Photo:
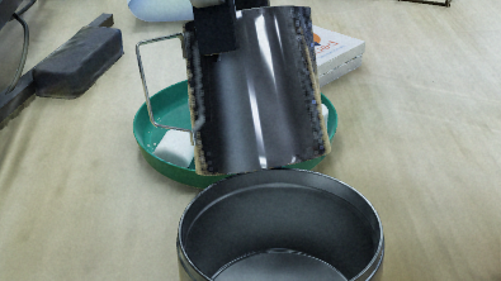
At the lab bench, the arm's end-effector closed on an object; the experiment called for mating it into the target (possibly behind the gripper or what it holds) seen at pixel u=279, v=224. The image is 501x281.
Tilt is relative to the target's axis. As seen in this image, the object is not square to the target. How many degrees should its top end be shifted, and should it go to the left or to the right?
9 degrees, to the right

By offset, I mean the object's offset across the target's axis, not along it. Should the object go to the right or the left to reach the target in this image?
The right

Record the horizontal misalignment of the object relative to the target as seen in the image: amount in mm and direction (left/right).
8.8 mm left

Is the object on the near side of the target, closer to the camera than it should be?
No

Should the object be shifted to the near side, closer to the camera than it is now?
Yes

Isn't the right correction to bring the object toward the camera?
Yes

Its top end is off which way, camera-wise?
Away from the camera.
